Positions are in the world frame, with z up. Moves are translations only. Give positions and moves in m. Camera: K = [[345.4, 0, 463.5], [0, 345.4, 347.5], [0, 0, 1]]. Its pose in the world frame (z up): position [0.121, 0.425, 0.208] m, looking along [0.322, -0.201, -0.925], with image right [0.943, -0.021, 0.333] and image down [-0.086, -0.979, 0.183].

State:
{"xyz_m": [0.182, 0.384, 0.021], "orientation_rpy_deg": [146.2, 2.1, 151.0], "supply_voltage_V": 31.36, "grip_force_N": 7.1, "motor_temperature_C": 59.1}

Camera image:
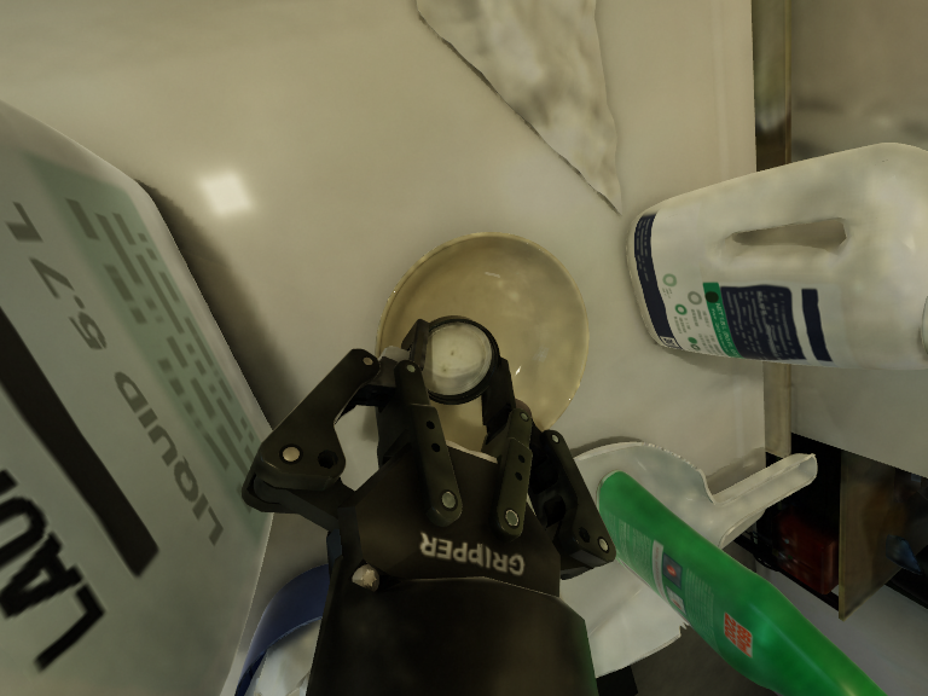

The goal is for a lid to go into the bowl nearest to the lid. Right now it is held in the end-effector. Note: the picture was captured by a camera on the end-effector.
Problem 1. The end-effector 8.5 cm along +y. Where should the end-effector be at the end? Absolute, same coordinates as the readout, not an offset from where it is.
[0.182, 0.469, 0.021]

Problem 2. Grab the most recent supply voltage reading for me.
31.36 V

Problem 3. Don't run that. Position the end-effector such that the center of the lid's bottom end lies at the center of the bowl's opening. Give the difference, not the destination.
[0.029, -0.001, -0.005]
